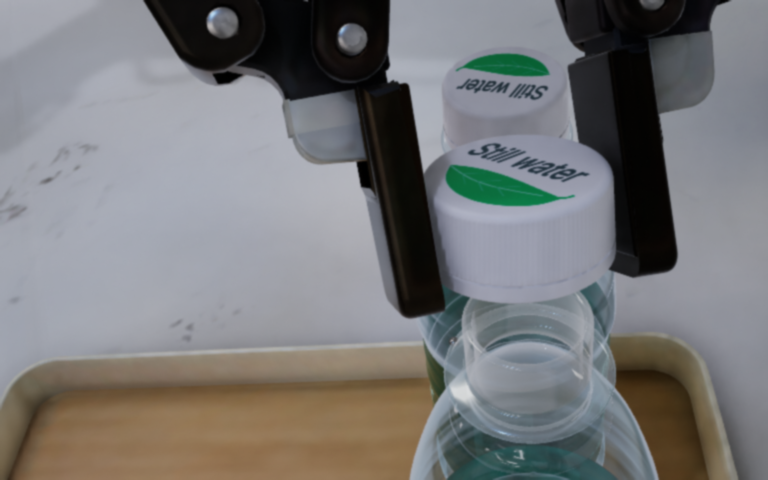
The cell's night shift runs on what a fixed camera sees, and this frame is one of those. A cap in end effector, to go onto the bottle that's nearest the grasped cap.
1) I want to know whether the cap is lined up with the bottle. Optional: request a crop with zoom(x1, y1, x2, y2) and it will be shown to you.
zoom(310, 60, 720, 470)
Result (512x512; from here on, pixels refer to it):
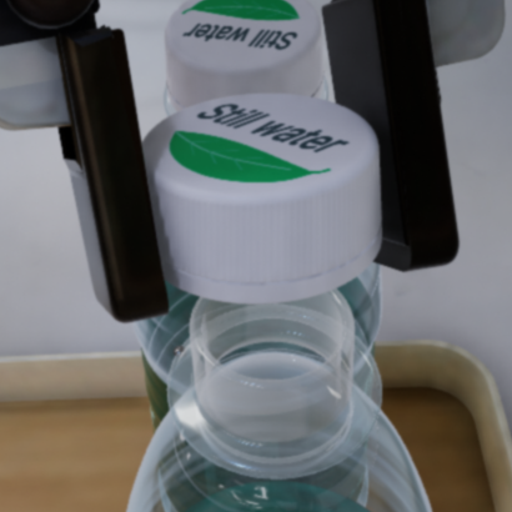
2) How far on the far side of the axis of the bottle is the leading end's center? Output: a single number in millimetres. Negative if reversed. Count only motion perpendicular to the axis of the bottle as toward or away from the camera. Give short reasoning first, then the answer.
Leading end at [260, 238], bottle at [271, 322]
Gap along the axis ≈ 22.3 mm
Pushed straight on, it lands at [264, 340]
Its miss has a component of 18.4 px nearer to the camera
Scale that way ≈ 5.0 px/mm
Offset = 18.4 / 5.0 = 3.7 mm
=> -3.7
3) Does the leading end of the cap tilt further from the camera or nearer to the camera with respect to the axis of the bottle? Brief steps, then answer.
Leading end at [260, 238]
10 mm back along its center line: [257, 175]
If it were straight, that would be at [258, 185]
The difference has a component of 12.3 px further from the camera
At about 5.04 px/mm, that's 12.3 / 5.04 = 2.4 mm
Its back end leans asin(2.4 / 10) = 14° that way, so its leading end points nearer to the camera
=> nearer
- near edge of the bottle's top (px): [273, 388]
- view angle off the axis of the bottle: 40°
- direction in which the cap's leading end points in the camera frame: [0.11, 0.86, 0.50]
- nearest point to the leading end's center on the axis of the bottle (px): [268, 219]
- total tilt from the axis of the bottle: 14°
